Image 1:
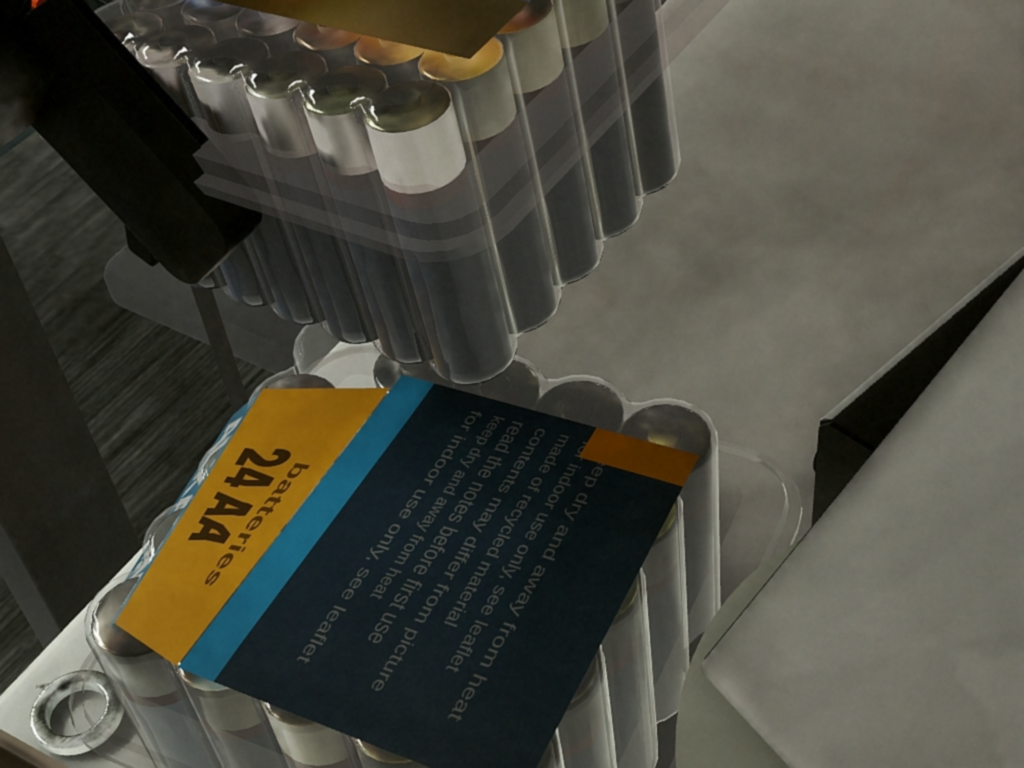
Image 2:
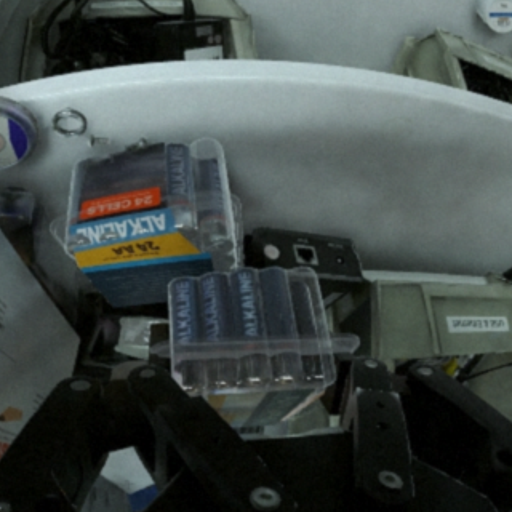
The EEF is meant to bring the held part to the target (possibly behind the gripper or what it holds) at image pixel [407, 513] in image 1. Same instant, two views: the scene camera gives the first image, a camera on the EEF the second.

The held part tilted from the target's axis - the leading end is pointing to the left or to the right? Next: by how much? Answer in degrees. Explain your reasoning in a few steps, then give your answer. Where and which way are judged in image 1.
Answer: Leading end at (415, 216)
30 mm back along its center line: (366, 43)
If it were straight, that would be at (384, 46)
The difference has a component of 16.4 px to the left
At about 7.41 px/mm, that's 16.4 / 7.41 = 2.2 mm
Its tail end leans asin(2.2 / 30) = 4° that way, so its leading end points to the right
Answer: right, 4 degrees
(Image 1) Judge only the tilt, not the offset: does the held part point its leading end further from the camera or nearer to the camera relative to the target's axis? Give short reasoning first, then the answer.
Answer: Leading end at (415, 216)
30 mm back along its center line: (366, 43)
If it were straight, that would be at (384, 46)
The difference has a component of 6.7 px further from the camera
At about 4.13 px/mm, that's 6.7 / 4.13 = 1.6 mm
Its tail end leans asin(1.6 / 30) = 3° that way, so its leading end points nearer to the camera
Answer: nearer
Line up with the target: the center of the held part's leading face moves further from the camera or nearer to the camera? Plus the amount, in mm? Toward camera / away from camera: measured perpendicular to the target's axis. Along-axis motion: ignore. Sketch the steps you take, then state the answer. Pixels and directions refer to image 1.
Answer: Image 1: leading end at (415, 216), target at (407, 513)
Image 2: leading end at (235, 308), target at (161, 273)
Let g be the gap along the axis, d the offset away from image 1's camera, and s the offset to the right in image 1
s ≈ 10.1 mm
In image 1 it looks 42.6 mm out along the axis: 0.64 g + 0.77 d - 0.03 s = 42.6
In image 2 it looks 15.4 mm out along the axis: 0.89 g - 0.34 d + 0.31 s = 15.4
Solving: g = 26.6 mm, d = 33.6 mm
Answer: nearer, 33.6 mm
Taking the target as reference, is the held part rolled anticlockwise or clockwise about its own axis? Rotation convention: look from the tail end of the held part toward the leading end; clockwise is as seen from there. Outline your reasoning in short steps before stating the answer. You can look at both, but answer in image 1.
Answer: Across its leading end, its midline runs from (299, 331) to (518, 115)
Matched to the target, that would run from (324, 337) to (495, 111)
So it's rolled about 9° clockwise
Answer: clockwise
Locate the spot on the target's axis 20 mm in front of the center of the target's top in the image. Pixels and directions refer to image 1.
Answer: (385, 421)
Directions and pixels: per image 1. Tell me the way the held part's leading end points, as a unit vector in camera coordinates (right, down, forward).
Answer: [0.18, 0.71, 0.68]
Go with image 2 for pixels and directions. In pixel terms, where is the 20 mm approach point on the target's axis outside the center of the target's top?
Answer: (162, 312)
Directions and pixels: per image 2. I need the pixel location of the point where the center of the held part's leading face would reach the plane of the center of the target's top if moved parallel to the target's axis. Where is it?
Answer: (228, 253)
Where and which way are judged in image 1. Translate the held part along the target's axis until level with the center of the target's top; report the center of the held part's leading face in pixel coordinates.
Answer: (439, 342)
